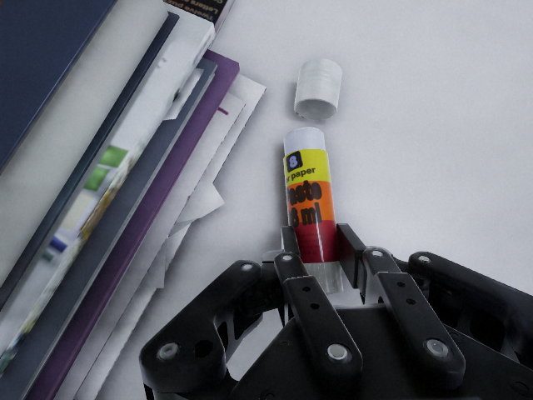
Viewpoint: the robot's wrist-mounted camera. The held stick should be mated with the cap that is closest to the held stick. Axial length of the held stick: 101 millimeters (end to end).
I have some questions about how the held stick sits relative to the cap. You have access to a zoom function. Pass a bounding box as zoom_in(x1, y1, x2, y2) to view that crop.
zoom_in(140, 20, 420, 300)
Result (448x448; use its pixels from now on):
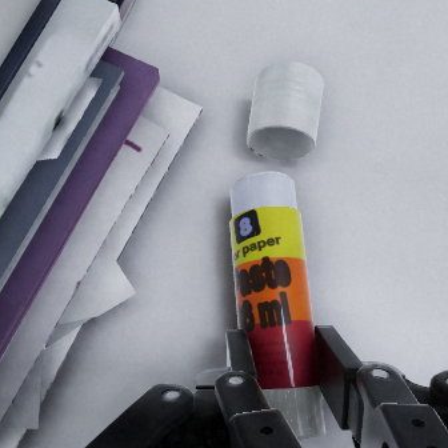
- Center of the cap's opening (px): [280, 144]
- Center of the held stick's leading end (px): [261, 183]
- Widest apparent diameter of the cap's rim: 65 px
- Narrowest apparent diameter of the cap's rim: 33 px
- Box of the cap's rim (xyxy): [248, 127, 312, 159]
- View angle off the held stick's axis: 65.8°
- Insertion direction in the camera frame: [0.16, -0.97, 0.17]
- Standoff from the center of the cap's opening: 18.0 mm
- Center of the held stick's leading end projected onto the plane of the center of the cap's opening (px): [267, 144]
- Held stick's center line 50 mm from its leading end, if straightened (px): [244, 299]
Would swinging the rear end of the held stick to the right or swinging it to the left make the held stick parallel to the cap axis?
Left
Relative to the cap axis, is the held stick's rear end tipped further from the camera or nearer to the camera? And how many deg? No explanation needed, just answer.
Nearer, 0.9°
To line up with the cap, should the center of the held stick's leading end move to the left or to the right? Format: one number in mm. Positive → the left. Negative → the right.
-5.5
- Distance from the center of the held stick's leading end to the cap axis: 5.6 mm
